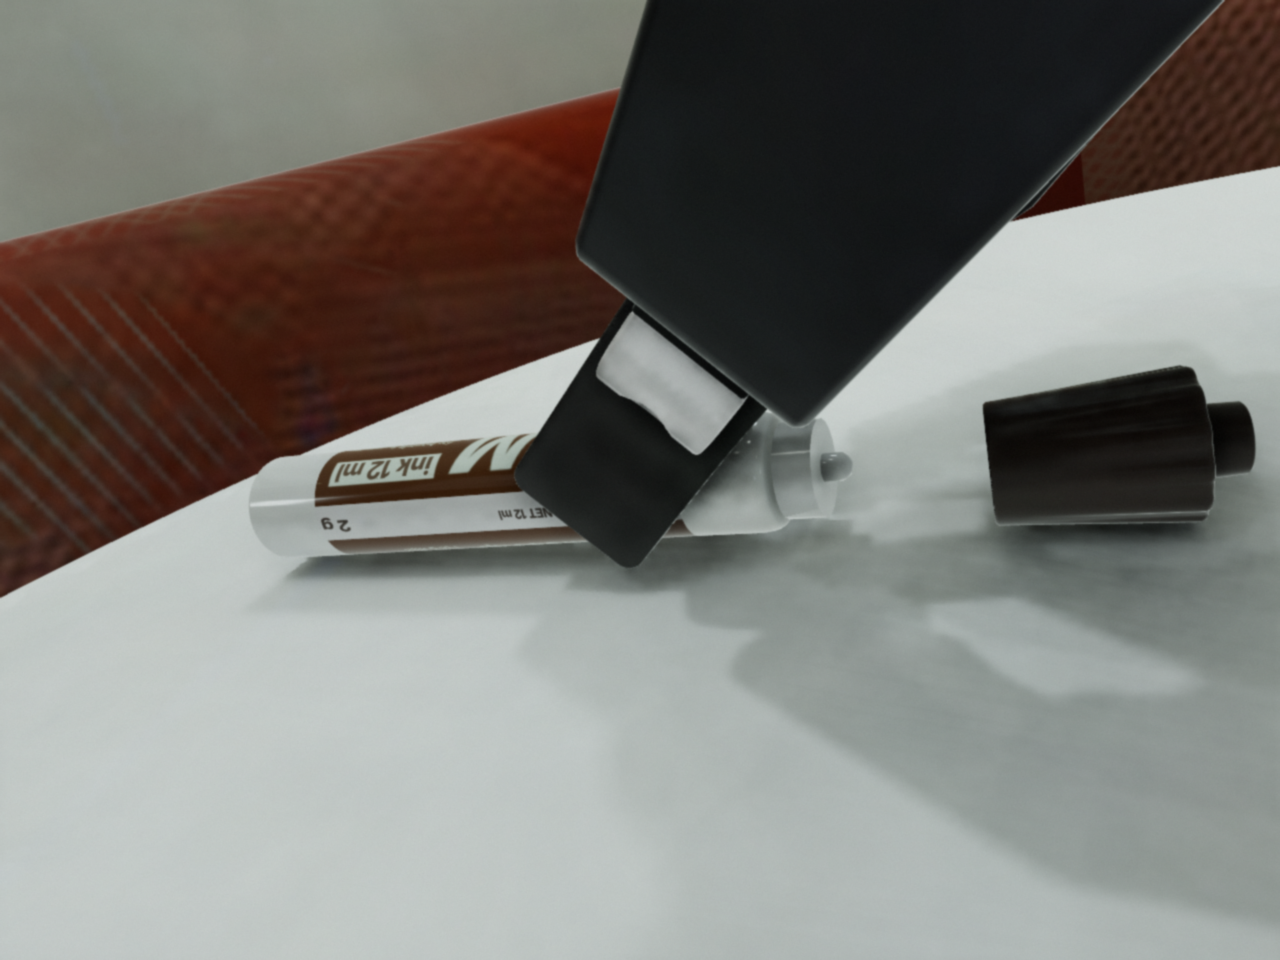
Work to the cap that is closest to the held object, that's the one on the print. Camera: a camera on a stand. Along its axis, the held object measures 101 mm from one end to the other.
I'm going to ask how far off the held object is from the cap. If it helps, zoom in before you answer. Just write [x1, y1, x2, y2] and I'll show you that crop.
[680, 210, 1120, 650]
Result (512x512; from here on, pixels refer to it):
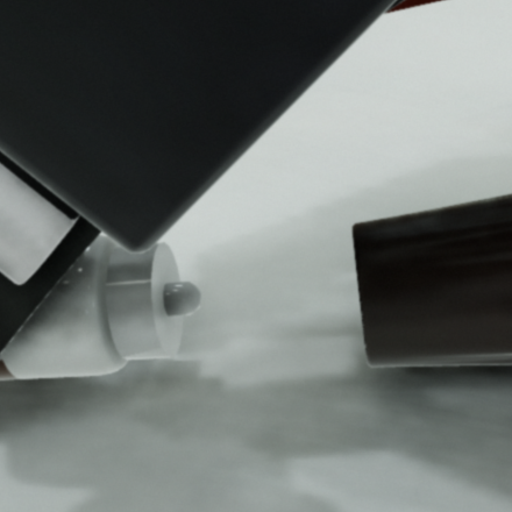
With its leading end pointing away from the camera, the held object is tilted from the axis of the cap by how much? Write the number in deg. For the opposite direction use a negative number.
-6
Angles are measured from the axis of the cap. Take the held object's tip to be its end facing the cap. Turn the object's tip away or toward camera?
away
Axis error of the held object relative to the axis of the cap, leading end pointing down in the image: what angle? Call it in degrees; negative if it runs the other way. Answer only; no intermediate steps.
+2
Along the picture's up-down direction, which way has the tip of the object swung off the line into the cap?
Downward
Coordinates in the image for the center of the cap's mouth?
(359, 295)
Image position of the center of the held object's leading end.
(201, 296)
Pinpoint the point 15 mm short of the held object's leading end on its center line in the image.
(77, 306)
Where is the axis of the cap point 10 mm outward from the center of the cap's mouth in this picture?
(266, 305)
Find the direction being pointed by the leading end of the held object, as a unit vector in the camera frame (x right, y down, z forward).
[0.90, -0.07, -0.43]
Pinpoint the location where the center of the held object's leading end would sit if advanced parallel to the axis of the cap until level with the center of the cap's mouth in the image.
(358, 279)
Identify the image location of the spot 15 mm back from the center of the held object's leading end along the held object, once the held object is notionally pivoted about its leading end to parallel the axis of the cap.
(73, 310)
